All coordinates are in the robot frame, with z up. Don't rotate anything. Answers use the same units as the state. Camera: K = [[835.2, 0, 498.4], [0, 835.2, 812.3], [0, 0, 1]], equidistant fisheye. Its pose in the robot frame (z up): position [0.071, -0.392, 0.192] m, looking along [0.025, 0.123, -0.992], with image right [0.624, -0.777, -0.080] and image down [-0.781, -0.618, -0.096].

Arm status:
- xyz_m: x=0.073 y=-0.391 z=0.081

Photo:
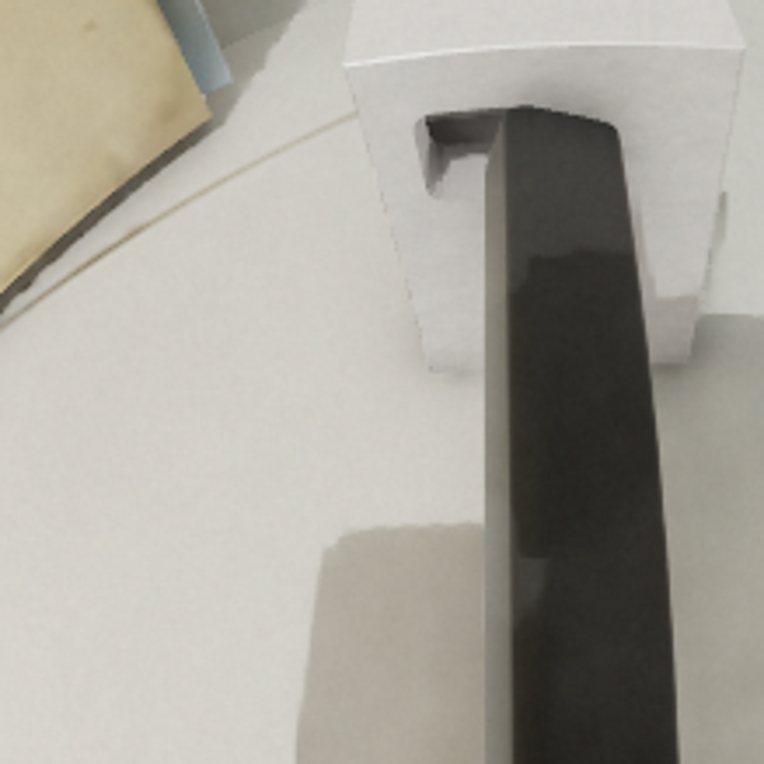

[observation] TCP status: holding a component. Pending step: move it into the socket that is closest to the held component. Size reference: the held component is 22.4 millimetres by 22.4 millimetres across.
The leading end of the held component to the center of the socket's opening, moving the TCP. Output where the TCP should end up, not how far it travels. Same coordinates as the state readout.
x=0.067 y=-0.379 z=0.079
